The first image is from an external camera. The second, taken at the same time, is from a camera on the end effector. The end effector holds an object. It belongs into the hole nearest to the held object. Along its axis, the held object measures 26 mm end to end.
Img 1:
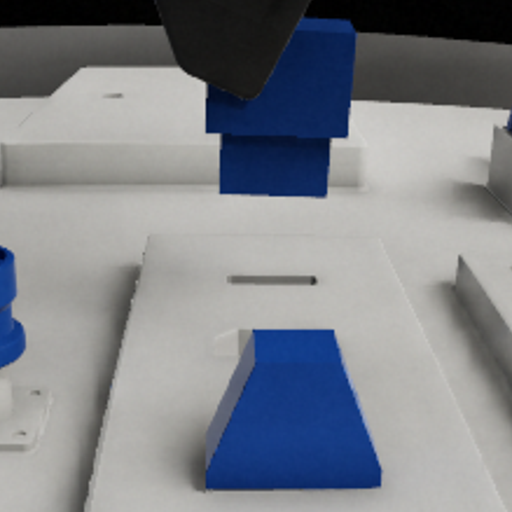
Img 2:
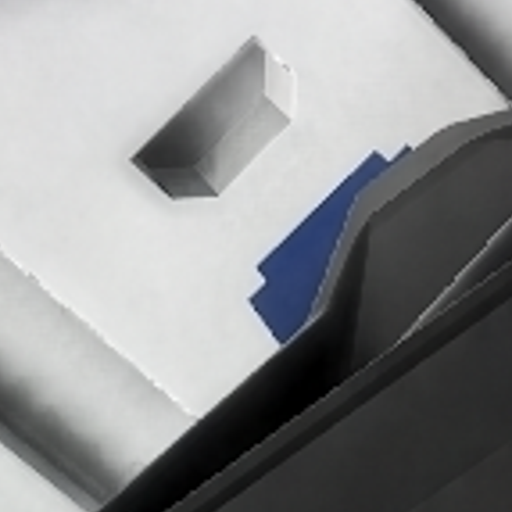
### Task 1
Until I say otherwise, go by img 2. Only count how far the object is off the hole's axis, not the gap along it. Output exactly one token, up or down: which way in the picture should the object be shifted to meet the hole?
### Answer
up

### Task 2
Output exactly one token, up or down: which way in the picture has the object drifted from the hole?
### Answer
down

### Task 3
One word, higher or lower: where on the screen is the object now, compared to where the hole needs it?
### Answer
lower

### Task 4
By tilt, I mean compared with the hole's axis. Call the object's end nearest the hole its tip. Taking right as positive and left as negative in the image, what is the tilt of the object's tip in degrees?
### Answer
3.2°

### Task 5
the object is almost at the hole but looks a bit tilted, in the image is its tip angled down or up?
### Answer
its tip is angled down.

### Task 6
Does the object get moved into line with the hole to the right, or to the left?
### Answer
left

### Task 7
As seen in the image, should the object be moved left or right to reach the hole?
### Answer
Left
